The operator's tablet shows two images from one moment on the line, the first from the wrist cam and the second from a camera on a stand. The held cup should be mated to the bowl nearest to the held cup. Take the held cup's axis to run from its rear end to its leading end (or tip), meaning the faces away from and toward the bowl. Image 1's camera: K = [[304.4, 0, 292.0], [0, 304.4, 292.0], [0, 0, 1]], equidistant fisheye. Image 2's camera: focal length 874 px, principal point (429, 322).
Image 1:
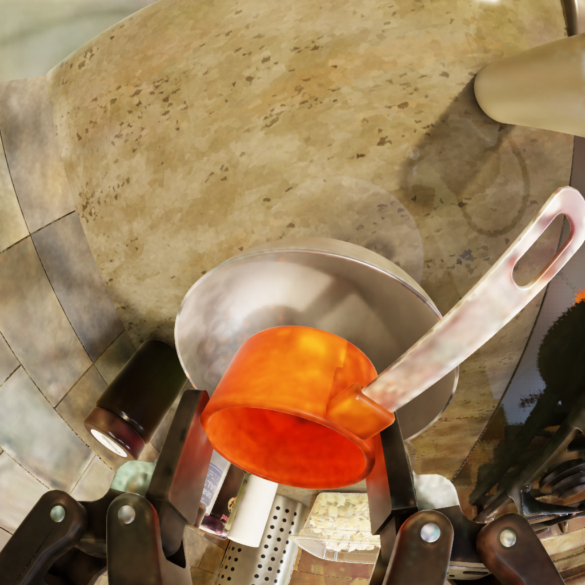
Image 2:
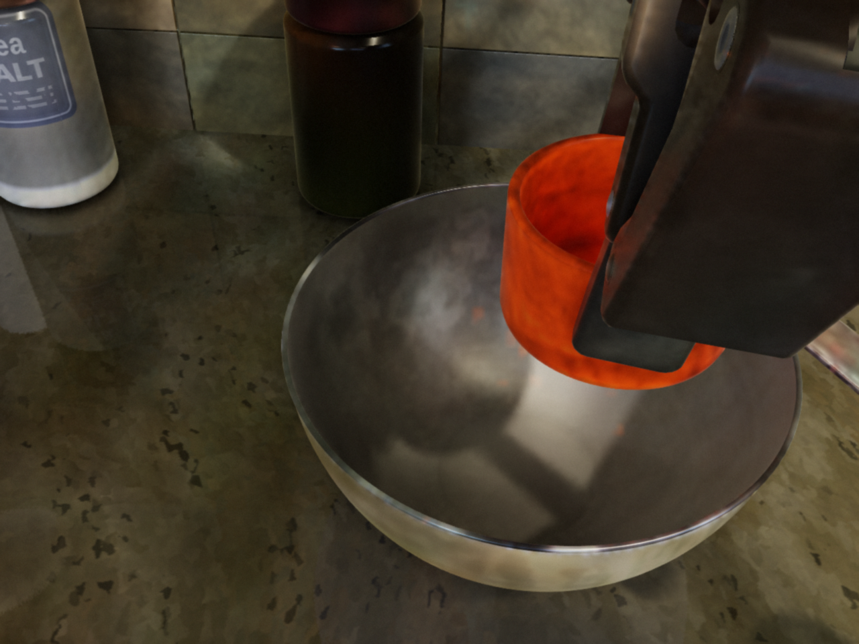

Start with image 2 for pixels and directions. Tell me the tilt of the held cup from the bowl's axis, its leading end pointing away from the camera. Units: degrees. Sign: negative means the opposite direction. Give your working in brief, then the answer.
If it were straight, the held cup would be seen about 49° from end-on
It's seen about 49° from end-on
Its rear end leans 49 - 49 = 0°
Answer: 0
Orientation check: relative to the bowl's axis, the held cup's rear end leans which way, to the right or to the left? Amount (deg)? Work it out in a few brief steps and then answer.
Leading end at (611, 314)
10 mm back along its center line: (619, 280)
If it were straight, that would be at (619, 281)
The difference has a component of 0.5 px to the left
At about 4.6 px/mm, that's 0.5 / 4.6 = 0.1 mm
Its rear end leans asin(0.1 / 10) = 1° that way, so its leading end points to the right
Answer: Left, 1 degree
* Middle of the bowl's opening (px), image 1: (307, 386)
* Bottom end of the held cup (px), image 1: (306, 377)
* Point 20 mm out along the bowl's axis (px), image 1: (296, 426)
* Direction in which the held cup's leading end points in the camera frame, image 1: [0.24, -0.54, 0.80]
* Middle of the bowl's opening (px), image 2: (538, 327)
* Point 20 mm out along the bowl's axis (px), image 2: (548, 263)
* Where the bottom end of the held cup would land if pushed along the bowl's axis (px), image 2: (605, 340)
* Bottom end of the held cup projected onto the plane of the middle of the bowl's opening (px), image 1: (311, 360)
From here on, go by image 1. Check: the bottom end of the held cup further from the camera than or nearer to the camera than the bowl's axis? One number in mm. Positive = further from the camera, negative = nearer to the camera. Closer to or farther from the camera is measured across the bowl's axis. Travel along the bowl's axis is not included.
-16.0
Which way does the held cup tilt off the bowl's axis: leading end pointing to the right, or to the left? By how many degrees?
0 degrees
